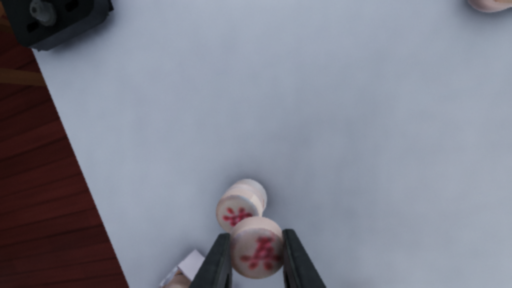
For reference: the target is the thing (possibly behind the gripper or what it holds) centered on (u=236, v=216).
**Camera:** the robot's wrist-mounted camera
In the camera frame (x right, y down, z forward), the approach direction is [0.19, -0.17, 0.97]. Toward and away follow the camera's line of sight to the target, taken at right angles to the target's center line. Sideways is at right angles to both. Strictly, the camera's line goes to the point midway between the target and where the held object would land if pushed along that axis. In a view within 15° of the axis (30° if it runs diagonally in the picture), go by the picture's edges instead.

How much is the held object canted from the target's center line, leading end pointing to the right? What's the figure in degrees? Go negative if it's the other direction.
-10.5
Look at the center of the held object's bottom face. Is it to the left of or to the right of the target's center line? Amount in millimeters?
right, 14 mm
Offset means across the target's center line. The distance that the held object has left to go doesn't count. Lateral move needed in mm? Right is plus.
-14 mm
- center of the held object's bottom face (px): (256, 240)
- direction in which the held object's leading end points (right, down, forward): [0.00, -0.18, 0.98]
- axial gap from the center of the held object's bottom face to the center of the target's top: 15 mm
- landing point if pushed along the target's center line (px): (262, 222)
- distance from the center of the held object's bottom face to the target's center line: 14 mm
